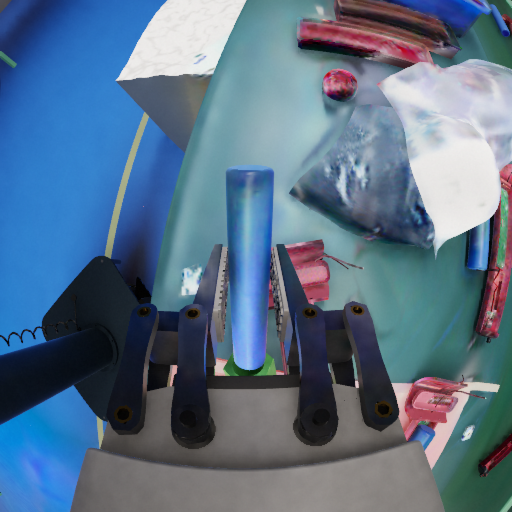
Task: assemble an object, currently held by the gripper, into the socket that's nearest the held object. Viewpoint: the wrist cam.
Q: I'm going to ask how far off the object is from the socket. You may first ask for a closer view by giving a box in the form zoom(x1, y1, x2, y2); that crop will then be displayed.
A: zoom(180, 270, 310, 400)
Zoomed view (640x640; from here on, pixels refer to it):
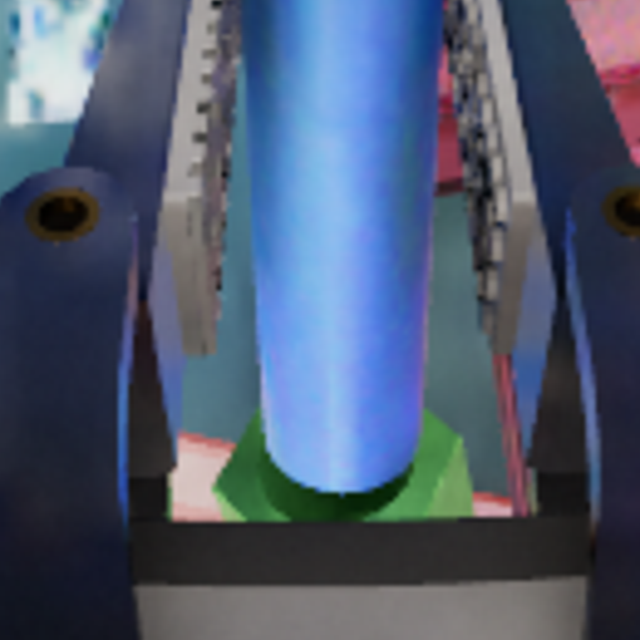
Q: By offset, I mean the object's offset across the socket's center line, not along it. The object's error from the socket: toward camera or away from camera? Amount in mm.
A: Away from camera, 1.9 mm.
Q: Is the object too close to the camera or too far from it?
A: Too far
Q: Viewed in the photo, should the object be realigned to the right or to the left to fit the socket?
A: Left
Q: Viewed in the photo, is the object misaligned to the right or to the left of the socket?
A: Right
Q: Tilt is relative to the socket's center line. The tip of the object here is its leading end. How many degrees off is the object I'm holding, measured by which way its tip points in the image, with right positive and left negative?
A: -9°
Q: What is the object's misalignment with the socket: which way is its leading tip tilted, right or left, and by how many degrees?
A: Left, 9 degrees
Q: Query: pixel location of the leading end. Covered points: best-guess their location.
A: [343, 439]
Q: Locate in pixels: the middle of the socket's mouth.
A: [335, 462]
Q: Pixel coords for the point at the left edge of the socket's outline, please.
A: [257, 482]
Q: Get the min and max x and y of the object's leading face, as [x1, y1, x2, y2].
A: [268, 385, 418, 498]
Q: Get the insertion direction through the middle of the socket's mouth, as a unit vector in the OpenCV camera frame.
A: [0.15, 0.87, 0.46]
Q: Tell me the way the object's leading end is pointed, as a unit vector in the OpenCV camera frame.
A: [-0.01, 0.88, 0.47]
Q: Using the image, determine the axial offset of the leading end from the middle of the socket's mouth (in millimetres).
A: 2.7 mm
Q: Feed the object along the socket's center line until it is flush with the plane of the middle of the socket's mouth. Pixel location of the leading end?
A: [346, 450]
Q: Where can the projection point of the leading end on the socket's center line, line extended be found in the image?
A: [332, 452]
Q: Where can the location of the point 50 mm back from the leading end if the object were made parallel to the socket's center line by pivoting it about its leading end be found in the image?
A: [280, 207]
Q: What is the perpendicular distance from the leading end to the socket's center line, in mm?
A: 2.9 mm
